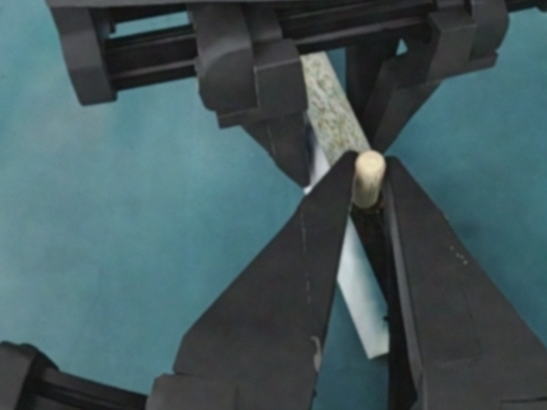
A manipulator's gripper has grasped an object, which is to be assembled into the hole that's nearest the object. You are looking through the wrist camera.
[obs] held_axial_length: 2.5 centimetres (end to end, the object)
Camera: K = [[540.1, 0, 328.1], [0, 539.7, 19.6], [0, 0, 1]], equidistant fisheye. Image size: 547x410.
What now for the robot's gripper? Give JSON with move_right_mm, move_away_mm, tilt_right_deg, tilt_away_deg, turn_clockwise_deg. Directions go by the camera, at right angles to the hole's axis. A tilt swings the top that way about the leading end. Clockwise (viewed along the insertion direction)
{"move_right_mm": 2.4, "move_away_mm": 0.0, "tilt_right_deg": -1, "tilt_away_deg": 7, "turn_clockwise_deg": 0}
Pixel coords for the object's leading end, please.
(363, 198)
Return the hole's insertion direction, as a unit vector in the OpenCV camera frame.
[-0.04, 0.78, 0.63]
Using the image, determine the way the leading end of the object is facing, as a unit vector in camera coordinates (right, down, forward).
[-0.03, 0.69, 0.72]
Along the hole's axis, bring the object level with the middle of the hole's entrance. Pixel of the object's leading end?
(363, 201)
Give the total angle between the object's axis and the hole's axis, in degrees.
7°
